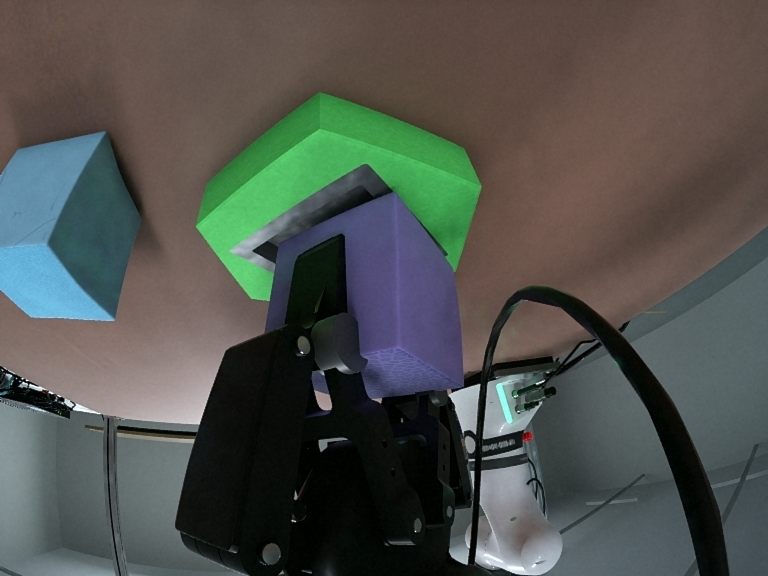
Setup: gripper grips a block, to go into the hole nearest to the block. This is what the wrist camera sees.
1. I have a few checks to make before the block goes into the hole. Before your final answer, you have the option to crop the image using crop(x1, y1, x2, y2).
crop(200, 70, 600, 470)
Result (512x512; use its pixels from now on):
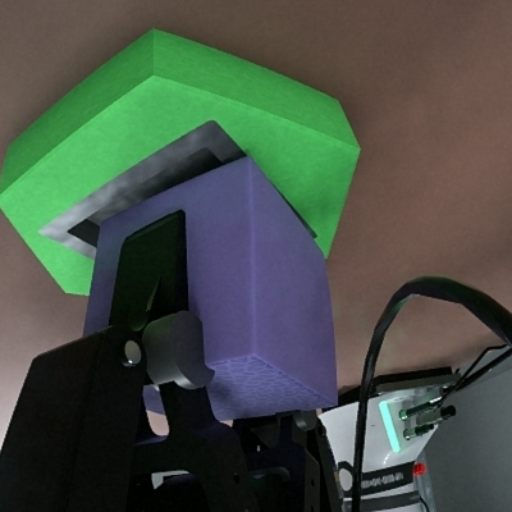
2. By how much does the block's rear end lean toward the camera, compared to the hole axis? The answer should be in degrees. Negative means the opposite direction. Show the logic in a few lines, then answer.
Leading end at (217, 236)
50 mm back along its center line: (214, 369)
If it were straight, that would be at (236, 370)
The difference has a component of 1.4 px toward the camera
At about 0.86 px/mm, that's 1.4 / 0.86 = 1.6 mm
Its rear end leans asin(1.6 / 50) = 2° that way, so its leading end points away from the camera
Answer: 2
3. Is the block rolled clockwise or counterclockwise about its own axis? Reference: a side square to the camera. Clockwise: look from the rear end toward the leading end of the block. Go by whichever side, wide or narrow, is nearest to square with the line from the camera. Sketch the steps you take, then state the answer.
Across its leading end, its midline runs from (154, 259) to (293, 210)
Square to the camera, that would run from (135, 235) to (299, 239)
So it's rolled about 33° counterclockwise
Answer: Counterclockwise
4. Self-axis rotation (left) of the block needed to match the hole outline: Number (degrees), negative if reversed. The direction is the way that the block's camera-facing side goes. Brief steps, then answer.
Across its leading end, its midline runs from (154, 259) to (293, 210)
Matched to the hole, that would run from (154, 260) to (293, 210)
So it's rolled about 1° right
Answer: 1
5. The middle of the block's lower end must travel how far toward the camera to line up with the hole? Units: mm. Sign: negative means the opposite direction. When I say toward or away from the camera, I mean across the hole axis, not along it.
-3.7
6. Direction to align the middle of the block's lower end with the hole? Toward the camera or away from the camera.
Away
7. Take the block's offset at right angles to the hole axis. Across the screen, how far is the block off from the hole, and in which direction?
12.0 mm to the right
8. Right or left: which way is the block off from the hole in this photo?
It's off to the right.
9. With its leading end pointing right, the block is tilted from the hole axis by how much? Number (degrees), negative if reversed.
8
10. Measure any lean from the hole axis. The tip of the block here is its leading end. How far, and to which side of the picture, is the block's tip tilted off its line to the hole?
8° to the right
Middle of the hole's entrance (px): (184, 232)
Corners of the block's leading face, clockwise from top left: (100, 220), (250, 153), (325, 253), (197, 291)
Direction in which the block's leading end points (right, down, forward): [0.00, -0.87, 0.50]
